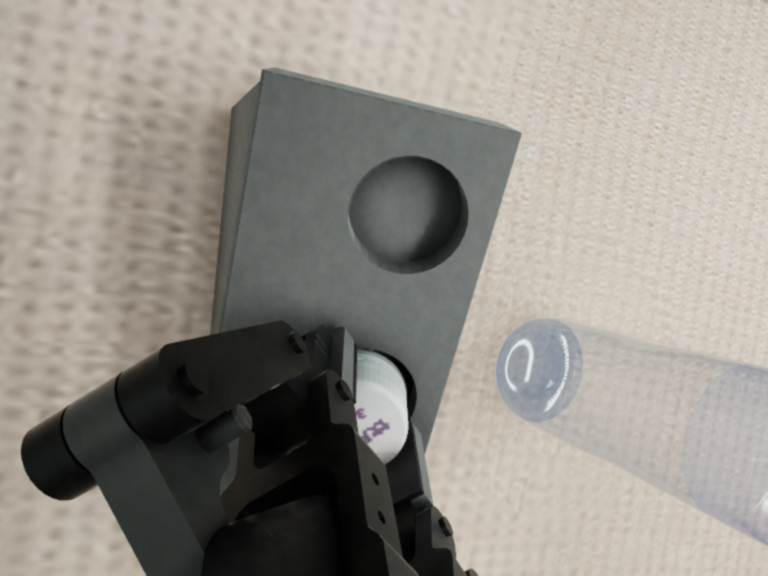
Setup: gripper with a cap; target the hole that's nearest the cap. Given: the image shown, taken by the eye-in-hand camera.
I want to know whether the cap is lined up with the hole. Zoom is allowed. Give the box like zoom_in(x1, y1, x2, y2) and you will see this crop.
zoom_in(250, 240, 460, 450)
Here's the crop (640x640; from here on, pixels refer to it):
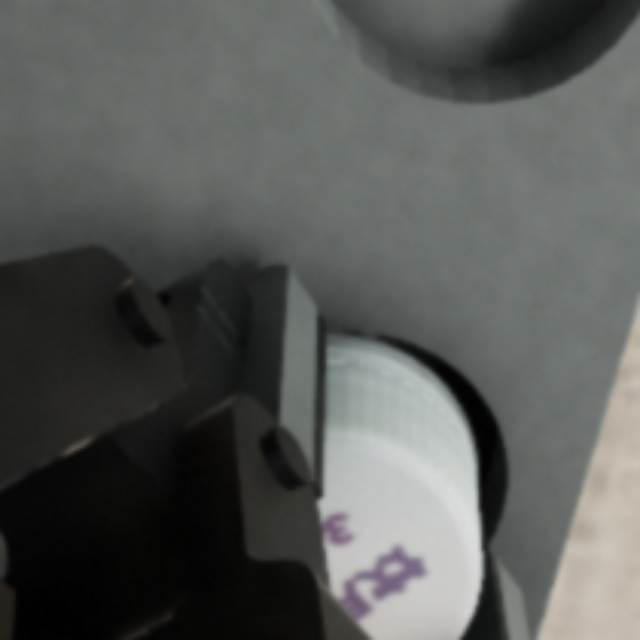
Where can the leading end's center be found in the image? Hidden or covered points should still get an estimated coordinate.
(322, 471)
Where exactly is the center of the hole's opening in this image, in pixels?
(341, 482)
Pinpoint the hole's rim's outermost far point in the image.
(345, 625)
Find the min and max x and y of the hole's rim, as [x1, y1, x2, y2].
[174, 330, 508, 625]
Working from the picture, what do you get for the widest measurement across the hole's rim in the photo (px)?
334 px
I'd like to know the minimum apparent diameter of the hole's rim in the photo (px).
293 px
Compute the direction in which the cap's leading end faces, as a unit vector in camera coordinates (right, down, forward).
[-0.04, -0.35, 0.94]
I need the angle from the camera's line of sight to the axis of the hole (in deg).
30°
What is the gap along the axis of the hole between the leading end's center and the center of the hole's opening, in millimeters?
3.5 mm
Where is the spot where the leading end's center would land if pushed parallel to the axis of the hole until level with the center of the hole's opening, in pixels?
(322, 454)
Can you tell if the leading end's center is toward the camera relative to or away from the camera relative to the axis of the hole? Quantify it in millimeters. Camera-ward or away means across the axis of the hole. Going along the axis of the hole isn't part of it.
Toward, 3.4 mm
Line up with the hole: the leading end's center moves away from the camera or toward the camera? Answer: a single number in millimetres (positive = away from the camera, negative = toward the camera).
3.4
